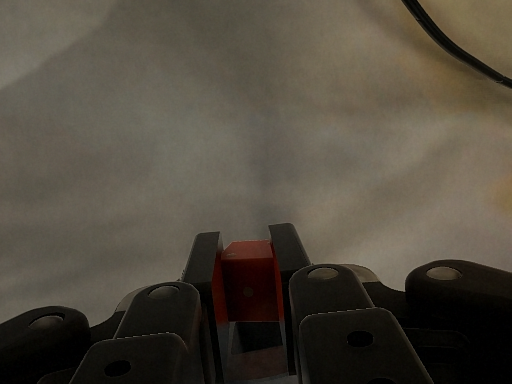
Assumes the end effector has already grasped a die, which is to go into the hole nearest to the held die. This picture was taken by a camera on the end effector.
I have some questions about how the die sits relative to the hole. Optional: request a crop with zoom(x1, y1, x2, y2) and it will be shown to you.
zoom(140, 184, 340, 384)
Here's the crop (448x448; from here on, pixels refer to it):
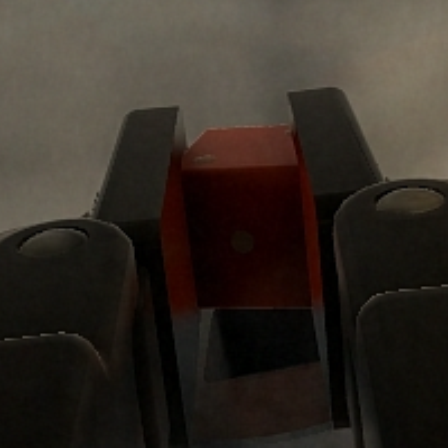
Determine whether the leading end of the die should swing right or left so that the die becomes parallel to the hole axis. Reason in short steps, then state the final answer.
Leading end at (268, 279)
10 mm back along its center line: (257, 197)
If it were straight, that would be at (248, 199)
The difference has a component of 9.2 px right
At about 8.88 px/mm, that's 9.2 / 8.88 = 1.0 mm
Its tail end leans asin(1.0 / 10) = 6° that way, so its leading end points left
Answer: right
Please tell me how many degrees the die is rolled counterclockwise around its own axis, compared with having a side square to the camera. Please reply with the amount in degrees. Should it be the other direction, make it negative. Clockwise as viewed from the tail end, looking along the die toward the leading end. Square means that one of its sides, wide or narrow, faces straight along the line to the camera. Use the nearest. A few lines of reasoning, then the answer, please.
Across its leading end, its midline runs from (201, 280) to (337, 278)
Square to the camera, that would run from (198, 288) to (337, 270)
So it's rolled about 16° clockwise
Answer: -16
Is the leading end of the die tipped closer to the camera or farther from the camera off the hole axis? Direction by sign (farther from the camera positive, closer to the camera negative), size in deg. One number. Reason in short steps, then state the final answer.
Leading end at (268, 279)
10 mm back along its center line: (257, 197)
If it were straight, that would be at (248, 199)
The difference has a component of 0.1 px farther from the camera
At about 3.17 px/mm, that's 0.1 / 3.17 = 0.0 mm
Its tail end leans asin(0.0 / 10) = 0° that way
Answer: 0
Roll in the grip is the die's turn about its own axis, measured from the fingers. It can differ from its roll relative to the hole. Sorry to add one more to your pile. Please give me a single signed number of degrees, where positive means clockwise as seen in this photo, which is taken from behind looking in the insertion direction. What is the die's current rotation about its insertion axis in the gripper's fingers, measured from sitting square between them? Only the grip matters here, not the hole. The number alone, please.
15
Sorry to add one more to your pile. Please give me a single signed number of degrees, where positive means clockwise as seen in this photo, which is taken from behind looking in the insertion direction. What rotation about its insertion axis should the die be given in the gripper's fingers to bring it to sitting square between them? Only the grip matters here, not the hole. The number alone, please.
-15
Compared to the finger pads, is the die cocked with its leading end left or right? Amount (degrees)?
right, 1°
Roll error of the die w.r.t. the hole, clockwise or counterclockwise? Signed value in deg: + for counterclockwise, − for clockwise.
-12
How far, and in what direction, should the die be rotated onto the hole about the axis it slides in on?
12 degrees counterclockwise
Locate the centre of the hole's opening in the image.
(282, 329)
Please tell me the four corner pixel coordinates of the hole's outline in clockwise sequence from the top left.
(212, 307), (353, 279), (363, 353), (201, 385)
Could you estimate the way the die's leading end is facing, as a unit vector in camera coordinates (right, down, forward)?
[0.12, 0.97, 0.19]
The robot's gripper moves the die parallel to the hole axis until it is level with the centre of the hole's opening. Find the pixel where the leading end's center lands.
(280, 329)
